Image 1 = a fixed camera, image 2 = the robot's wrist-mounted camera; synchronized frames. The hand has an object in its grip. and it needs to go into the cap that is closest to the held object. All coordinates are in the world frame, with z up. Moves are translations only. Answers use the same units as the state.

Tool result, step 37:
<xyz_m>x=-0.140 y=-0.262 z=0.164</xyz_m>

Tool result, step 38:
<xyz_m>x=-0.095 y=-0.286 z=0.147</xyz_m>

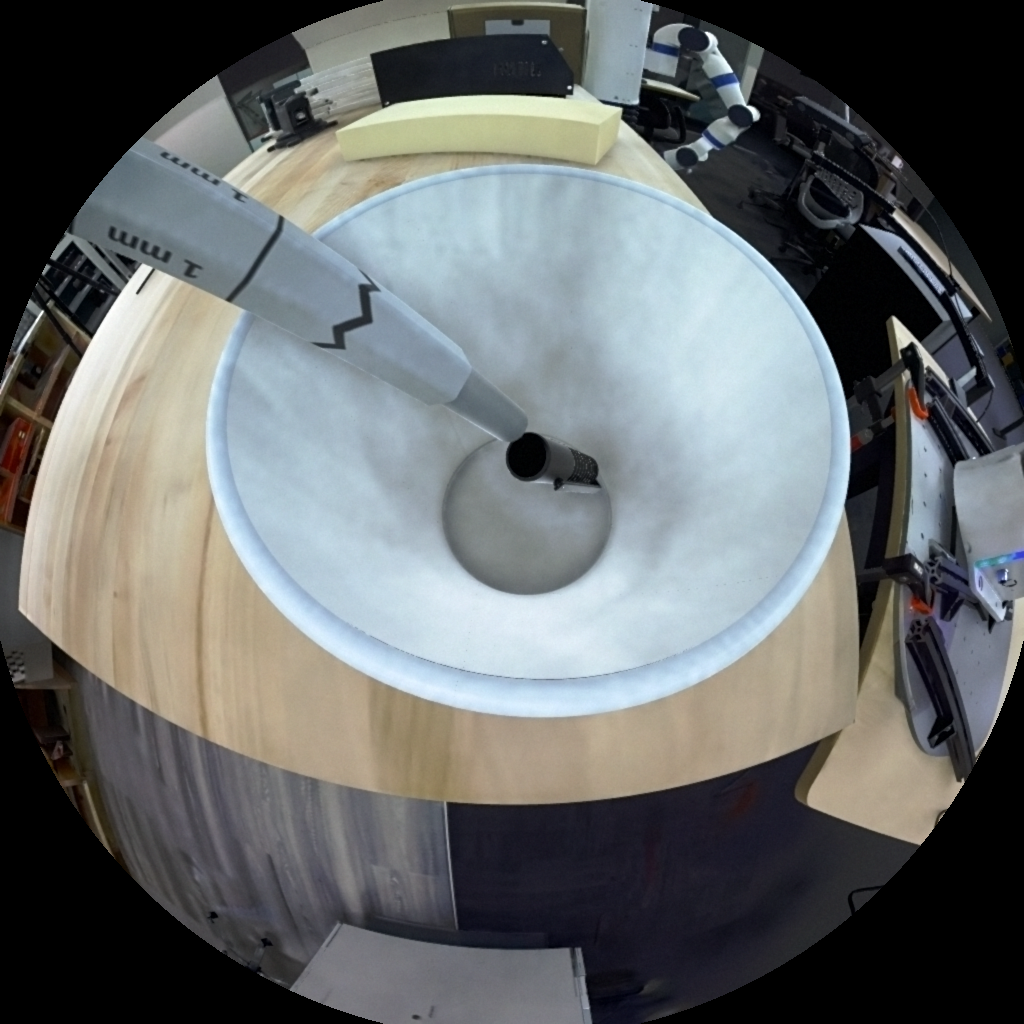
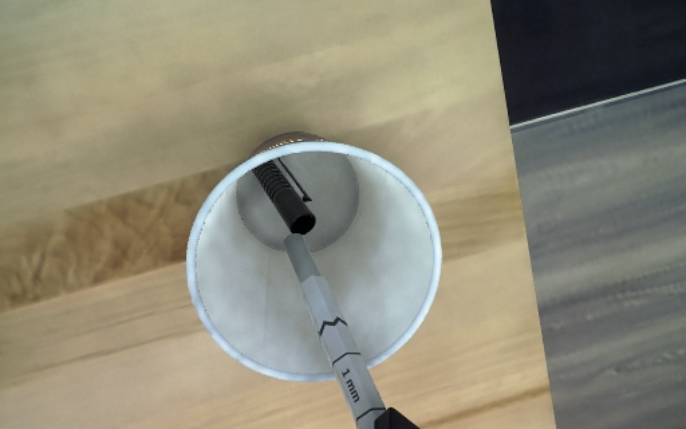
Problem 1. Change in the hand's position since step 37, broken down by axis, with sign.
x=0.045 y=-0.024 z=-0.017
